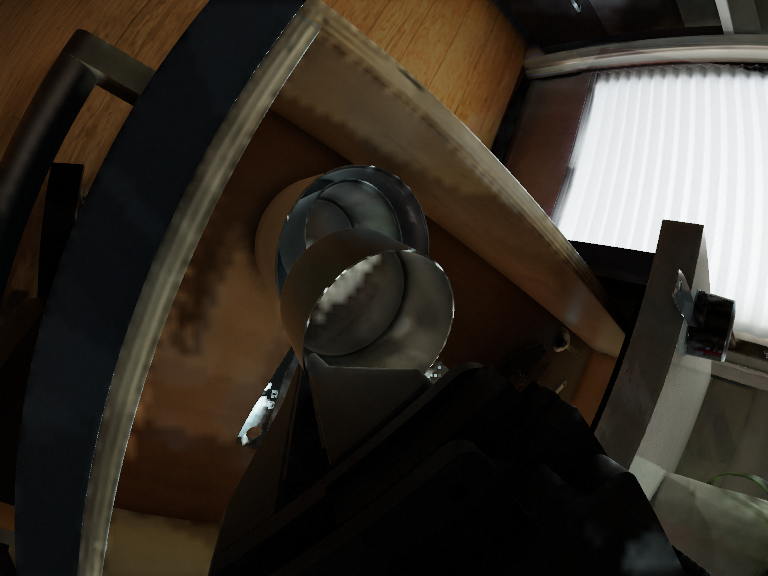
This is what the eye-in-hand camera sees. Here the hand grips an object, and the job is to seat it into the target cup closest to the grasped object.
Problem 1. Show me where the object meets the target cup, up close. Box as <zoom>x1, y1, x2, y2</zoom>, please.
<zoom>60, 0, 500, 440</zoom>
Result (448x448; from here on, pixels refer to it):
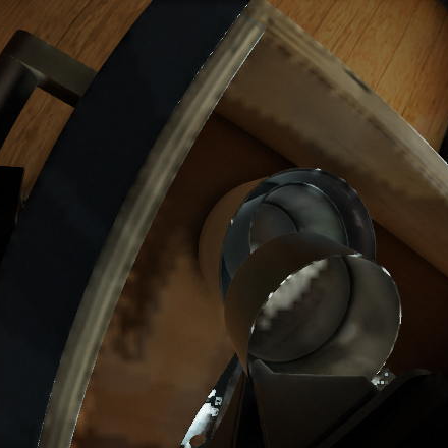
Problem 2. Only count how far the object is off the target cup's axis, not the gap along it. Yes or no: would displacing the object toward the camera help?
No
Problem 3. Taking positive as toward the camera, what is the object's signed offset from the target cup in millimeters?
+19.3 mm
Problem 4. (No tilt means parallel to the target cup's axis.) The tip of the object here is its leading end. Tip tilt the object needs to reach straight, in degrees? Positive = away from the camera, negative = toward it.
-2.0°
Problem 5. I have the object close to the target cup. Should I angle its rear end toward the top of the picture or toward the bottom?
Top
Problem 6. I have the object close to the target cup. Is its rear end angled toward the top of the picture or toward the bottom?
Bottom
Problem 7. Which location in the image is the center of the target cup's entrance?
[304, 260]
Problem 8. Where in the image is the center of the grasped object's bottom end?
[293, 301]
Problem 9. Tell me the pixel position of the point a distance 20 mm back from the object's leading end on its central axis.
[318, 326]
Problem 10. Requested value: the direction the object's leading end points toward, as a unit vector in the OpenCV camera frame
[-0.48, -0.37, 0.79]
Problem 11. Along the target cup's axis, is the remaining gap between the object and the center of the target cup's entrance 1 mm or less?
No
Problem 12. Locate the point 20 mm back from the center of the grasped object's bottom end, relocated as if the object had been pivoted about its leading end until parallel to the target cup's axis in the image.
[324, 314]
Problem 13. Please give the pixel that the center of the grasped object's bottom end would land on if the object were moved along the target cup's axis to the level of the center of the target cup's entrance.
[256, 287]
